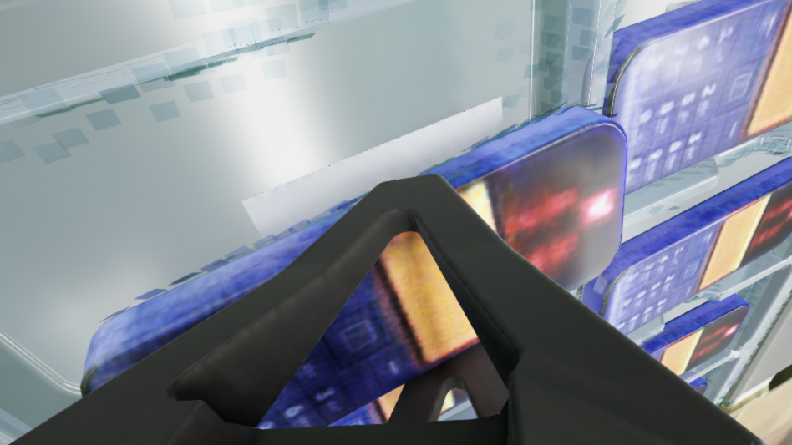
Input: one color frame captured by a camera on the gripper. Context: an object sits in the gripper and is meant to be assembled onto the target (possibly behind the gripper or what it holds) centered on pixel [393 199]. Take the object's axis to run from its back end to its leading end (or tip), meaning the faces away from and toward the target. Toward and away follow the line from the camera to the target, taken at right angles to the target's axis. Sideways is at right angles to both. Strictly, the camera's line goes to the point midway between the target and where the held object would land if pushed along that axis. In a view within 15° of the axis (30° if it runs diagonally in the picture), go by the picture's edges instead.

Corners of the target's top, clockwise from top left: [239, 201], [502, 95], [507, 198], [293, 296]
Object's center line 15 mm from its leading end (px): [438, 291]
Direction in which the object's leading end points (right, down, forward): [-0.40, -0.50, 0.77]
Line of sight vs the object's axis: 43°
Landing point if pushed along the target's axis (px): [389, 221]
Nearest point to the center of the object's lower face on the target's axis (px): [418, 234]

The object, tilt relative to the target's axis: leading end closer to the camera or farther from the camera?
Farther

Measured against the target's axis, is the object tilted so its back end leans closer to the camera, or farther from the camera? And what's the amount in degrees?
Closer, 4°

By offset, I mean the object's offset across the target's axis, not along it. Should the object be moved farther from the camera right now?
No

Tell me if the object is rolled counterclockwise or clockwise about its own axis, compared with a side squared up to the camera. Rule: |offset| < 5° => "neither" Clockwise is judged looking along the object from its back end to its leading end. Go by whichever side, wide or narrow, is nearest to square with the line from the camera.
Clockwise

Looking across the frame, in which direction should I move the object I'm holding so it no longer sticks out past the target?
To the right.

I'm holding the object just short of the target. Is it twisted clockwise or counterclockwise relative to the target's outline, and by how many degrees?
Counterclockwise, 2 degrees.

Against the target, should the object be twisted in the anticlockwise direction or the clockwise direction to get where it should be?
clockwise
